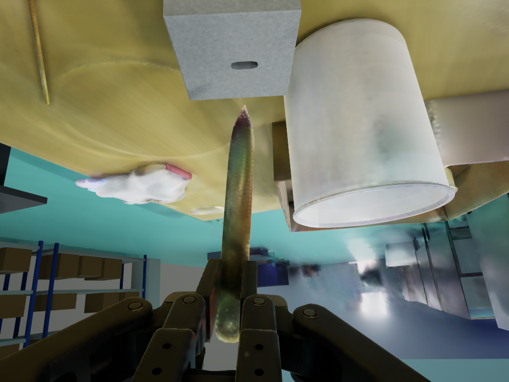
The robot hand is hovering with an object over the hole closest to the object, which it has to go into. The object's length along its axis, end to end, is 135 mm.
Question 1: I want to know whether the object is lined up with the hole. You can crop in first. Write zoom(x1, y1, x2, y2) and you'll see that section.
zoom(160, 30, 320, 190)
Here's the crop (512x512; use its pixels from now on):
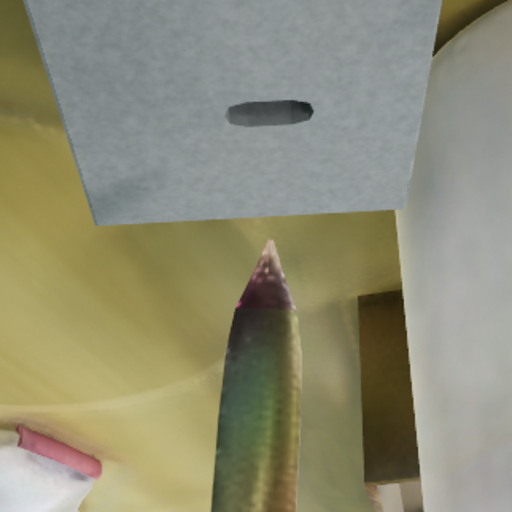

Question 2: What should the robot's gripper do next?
Tilt the object's tail end 7 deg right and 3 deg towards the camera, pivoting on its leading end. Move the object 1 mm right. Then guide it straight in.
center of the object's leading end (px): (270, 239)
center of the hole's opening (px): (269, 113)
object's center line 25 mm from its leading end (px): (262, 358)
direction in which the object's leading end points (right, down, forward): [0.05, -0.96, 0.26]
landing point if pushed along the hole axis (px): (262, 113)
